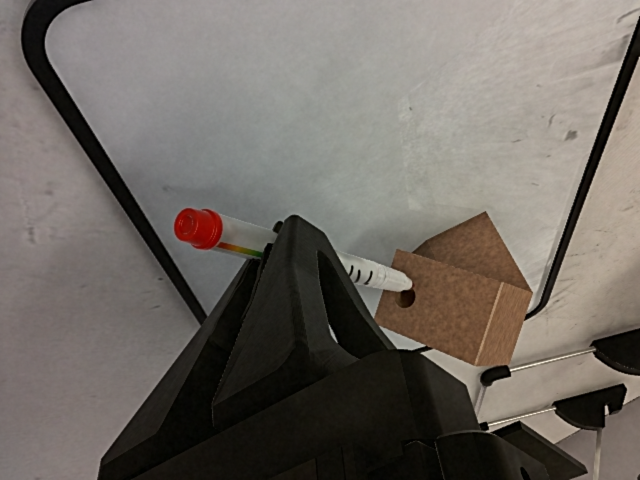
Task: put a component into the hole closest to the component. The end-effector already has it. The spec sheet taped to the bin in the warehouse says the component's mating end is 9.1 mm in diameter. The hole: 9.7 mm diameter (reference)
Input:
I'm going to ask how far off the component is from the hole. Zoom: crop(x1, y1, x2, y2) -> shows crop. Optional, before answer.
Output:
crop(350, 240, 450, 340)
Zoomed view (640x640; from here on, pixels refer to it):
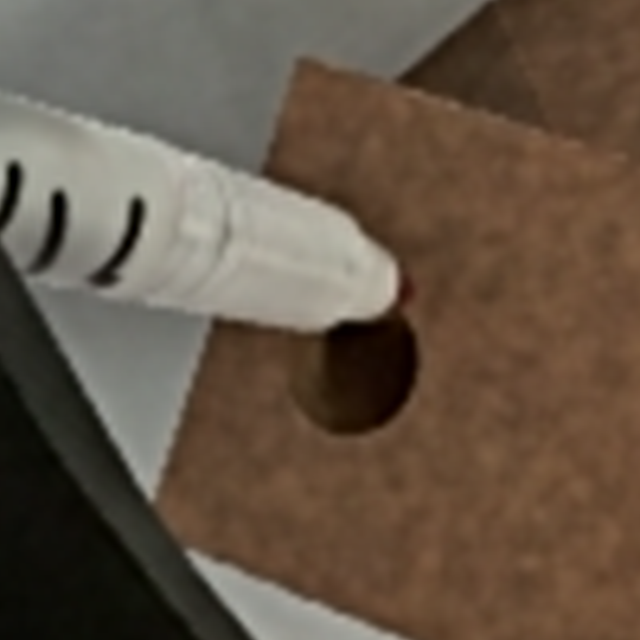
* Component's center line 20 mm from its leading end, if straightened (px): [266, 259]
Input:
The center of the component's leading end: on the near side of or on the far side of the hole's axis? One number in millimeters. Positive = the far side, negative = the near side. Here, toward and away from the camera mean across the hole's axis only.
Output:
-3.2
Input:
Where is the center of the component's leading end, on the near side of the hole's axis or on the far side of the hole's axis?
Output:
Near side
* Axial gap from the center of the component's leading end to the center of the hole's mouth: 0.8 mm
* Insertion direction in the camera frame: [0.56, 0.17, 0.81]
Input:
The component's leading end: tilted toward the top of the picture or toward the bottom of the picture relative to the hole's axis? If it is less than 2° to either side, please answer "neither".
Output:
neither
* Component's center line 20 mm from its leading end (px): [271, 256]
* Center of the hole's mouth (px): [351, 362]
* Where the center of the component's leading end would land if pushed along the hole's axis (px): [410, 293]
